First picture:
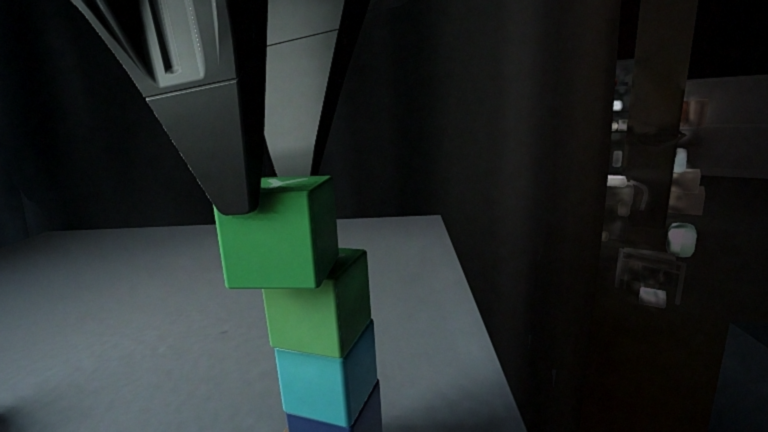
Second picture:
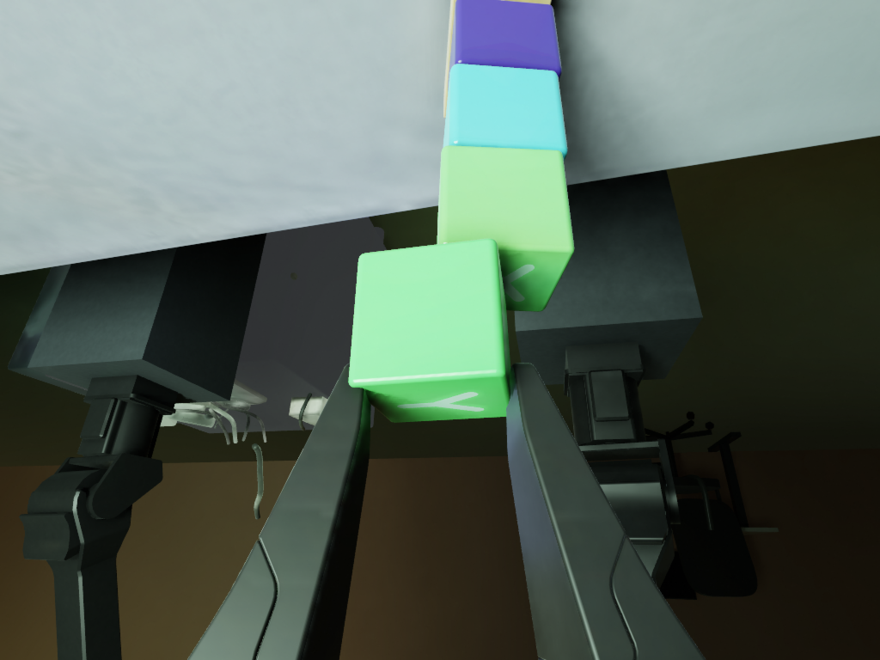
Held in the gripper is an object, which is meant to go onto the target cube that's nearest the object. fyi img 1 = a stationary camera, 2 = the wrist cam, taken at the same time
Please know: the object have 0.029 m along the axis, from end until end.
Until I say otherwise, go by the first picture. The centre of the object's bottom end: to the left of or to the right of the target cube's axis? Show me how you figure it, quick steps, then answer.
Leading end at (287,271), target cube at (316,259)
Gap along the axis ≈ 1.4 mm
Pushed straight on, it lands at (288,275)
Its miss has a component of 29.6 px to the left
Scale that way ≈ 2.96 px/mm
Offset = 29.6 / 2.96 = 10.0 mm
Answer: Left
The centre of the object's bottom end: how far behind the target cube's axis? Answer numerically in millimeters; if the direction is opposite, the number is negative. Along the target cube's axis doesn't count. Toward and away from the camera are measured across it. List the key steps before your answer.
The first picture: leading end at (287,271), target cube at (316,259)
The second picture: leading end at (438,280), target cube at (498,283)
Let g be the gap along the axis, d the offset away from the first picture's camera, and s the offset to the right in the first picture
s ≈ -10.0 mm
In the first picture it looks -2.6 mm out along the axis: 0.93 g + 0.36 d + 0.01 s = -2.6
In the second picture it looks -13.6 mm across the axis (right is positive): 0.92 d + 0.38 s = -13.6
Solving: g = 1.4 mm, d = -10.7 mm
Answer: -10.7
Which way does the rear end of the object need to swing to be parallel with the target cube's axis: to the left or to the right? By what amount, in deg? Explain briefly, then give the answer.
Leading end at (287,271)
20 mm back along its center line: (281,212)
If it were straight, that would be at (280,212)
The difference has a component of 0.9 px to the right
At about 3.26 px/mm, that's 0.9 / 3.26 = 0.3 mm
Its rear end leans asin(0.3 / 20) = 1° that way, so its leading end points to the left
Answer: 1° left
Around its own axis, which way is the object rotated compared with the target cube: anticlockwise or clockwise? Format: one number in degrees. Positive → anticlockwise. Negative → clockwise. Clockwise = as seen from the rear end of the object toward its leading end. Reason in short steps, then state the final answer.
Across its leading end, its midline runs from (245,271) to (331,271)
Matched to the target cube, that would run from (250,267) to (327,275)
So it's rolled about 13° anticlockwise
Answer: +13
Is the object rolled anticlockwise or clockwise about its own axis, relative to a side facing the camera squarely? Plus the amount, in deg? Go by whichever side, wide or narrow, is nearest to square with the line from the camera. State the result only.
21° clockwise
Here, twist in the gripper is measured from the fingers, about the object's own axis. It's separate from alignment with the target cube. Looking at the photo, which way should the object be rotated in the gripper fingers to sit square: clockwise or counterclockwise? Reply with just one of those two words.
clockwise
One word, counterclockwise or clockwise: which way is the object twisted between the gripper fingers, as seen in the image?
counterclockwise
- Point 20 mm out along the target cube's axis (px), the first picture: (310,206)
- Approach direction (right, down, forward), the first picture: [0.05, 0.96, 0.27]
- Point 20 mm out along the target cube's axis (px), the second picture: (501,361)
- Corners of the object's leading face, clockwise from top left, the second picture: (356,251), (496,234), (506,303), (395,314)
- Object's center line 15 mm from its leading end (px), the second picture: (438,339)
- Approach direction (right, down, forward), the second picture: [0.02, -0.90, 0.43]
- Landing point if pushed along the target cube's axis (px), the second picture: (438,274)
